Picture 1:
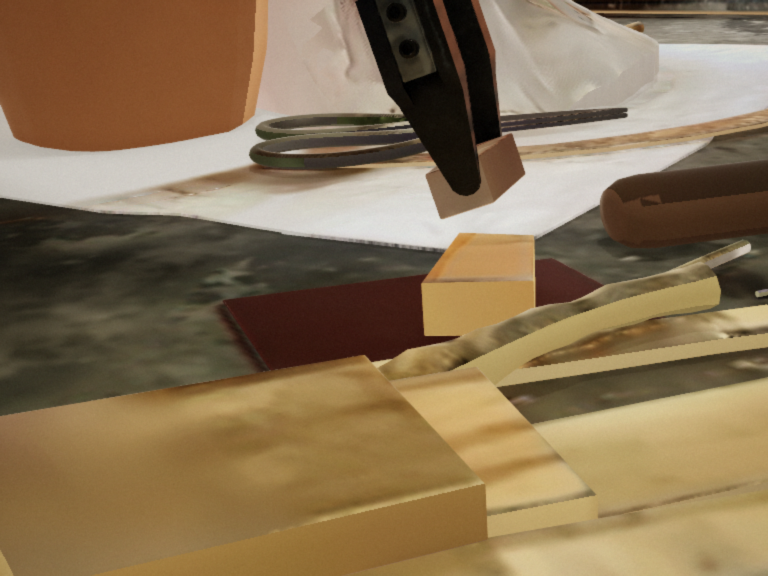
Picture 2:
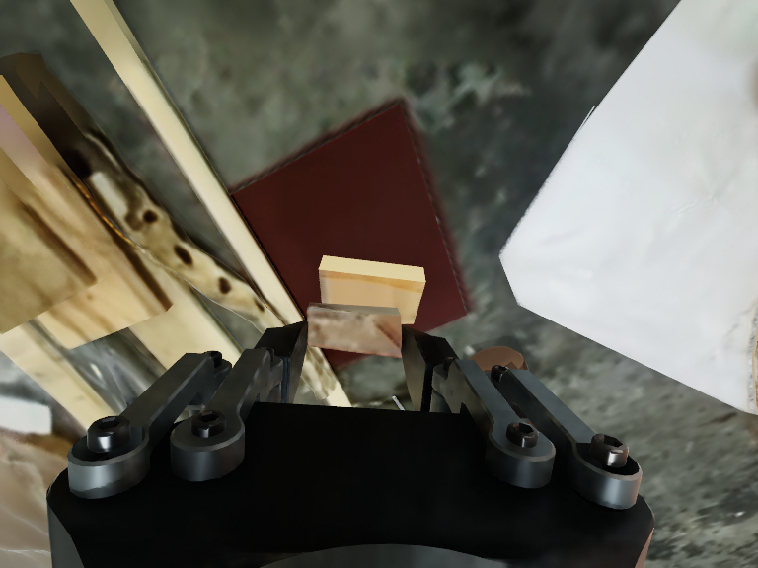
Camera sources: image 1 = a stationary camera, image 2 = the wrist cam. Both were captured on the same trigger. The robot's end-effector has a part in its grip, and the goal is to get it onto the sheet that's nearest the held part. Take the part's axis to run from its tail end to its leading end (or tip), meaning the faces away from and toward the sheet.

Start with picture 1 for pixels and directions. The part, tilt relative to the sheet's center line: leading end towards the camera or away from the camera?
Towards
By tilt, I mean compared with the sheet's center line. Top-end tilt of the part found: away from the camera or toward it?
The top end is tilted 7° away from the camera.
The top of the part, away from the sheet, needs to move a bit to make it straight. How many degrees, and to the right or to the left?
16° to the right
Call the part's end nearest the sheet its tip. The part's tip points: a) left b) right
b
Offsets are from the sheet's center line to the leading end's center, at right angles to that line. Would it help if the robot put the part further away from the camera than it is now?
Yes
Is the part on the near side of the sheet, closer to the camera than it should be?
Yes
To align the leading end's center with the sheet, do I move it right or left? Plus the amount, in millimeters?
Left, 15 mm
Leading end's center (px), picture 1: (485, 196)
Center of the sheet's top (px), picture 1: (441, 315)
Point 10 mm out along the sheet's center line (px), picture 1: (440, 284)
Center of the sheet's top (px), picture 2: (361, 260)
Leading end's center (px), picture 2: (355, 325)
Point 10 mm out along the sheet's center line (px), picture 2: (360, 268)
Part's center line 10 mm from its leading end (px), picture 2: (355, 332)
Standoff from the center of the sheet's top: 38 mm
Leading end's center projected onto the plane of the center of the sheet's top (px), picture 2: (360, 285)
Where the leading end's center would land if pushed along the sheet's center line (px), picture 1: (490, 316)
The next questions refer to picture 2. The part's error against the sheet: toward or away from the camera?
Away
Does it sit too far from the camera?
Yes.
